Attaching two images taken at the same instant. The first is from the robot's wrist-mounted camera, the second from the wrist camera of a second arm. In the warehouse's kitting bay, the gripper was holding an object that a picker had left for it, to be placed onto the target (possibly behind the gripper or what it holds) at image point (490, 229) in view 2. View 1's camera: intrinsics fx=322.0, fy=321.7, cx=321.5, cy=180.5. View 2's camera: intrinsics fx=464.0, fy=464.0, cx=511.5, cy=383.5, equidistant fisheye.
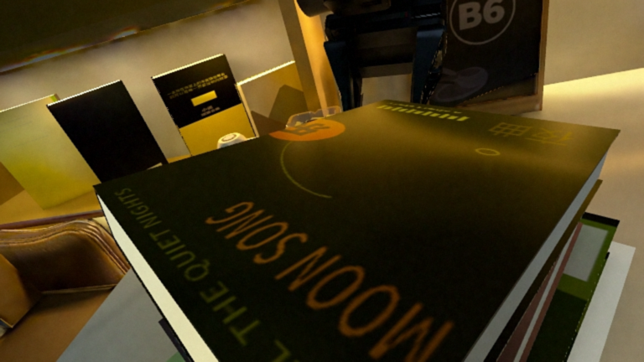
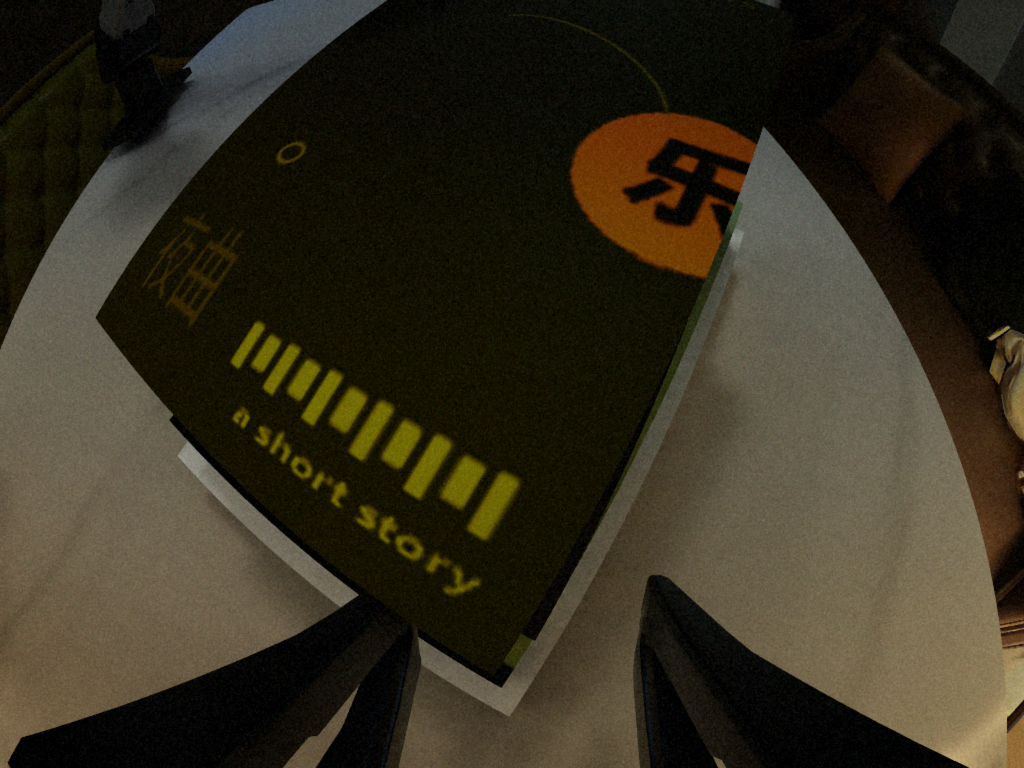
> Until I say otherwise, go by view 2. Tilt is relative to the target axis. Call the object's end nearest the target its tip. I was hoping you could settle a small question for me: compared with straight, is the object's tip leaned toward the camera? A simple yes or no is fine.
No
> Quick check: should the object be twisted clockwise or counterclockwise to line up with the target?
counterclockwise
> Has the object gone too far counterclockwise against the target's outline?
No
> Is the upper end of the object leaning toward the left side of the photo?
Yes
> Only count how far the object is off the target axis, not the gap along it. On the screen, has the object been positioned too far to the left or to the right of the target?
It has been positioned too far to the left.
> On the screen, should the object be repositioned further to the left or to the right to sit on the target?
It should be repositioned further to the right.
